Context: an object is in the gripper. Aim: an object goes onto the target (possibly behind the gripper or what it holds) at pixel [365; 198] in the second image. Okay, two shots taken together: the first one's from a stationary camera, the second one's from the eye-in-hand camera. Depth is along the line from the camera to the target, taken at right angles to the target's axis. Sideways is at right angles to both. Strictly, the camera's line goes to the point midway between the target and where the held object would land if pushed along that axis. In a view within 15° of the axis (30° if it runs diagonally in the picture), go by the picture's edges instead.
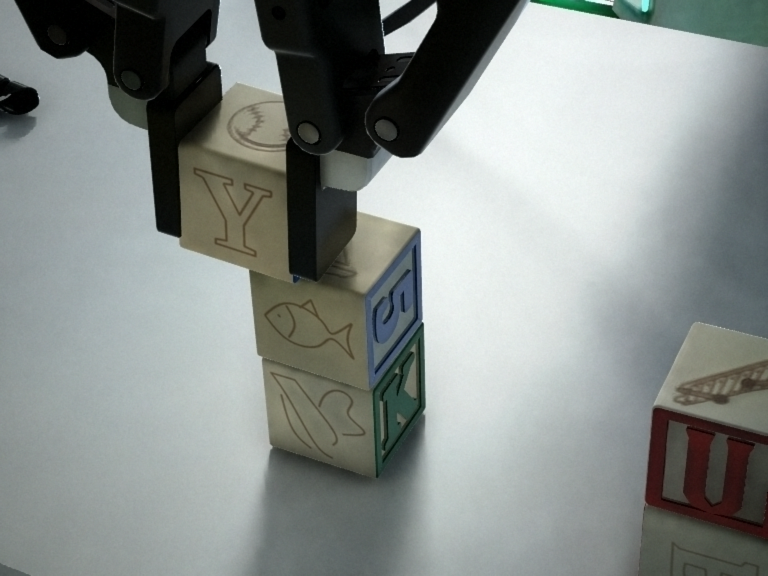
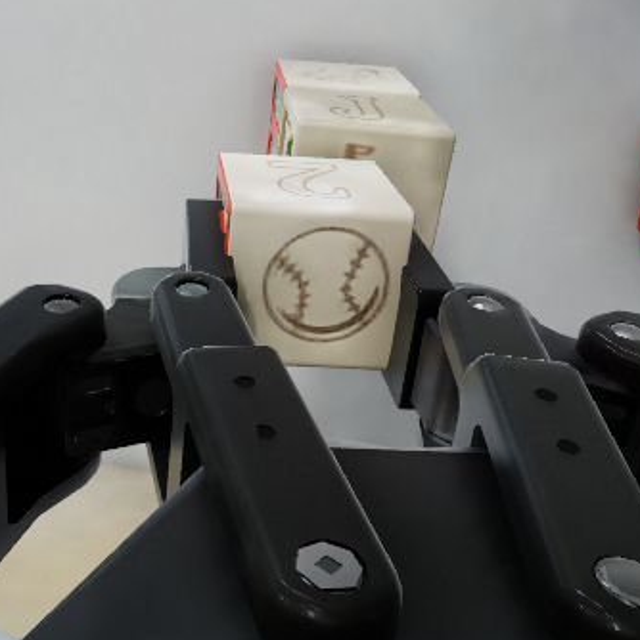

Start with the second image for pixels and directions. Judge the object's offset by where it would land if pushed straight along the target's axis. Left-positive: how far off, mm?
16.0 mm
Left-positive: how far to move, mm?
-16.0 mm
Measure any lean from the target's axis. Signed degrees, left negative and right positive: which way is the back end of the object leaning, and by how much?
+3°
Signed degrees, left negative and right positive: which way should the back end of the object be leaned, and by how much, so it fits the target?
-3°
